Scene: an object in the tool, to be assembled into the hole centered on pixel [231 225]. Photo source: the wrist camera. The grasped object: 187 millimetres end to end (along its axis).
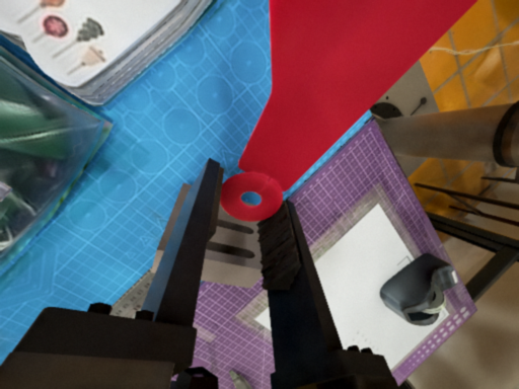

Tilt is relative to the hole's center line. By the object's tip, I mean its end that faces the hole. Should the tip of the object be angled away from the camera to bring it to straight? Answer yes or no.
yes
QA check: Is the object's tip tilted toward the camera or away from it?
The tip is tilted 3° toward the camera.
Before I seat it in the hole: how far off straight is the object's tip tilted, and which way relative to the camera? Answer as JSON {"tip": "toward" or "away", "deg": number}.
{"tip": "toward", "deg": 3}
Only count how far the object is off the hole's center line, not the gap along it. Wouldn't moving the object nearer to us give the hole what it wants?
No
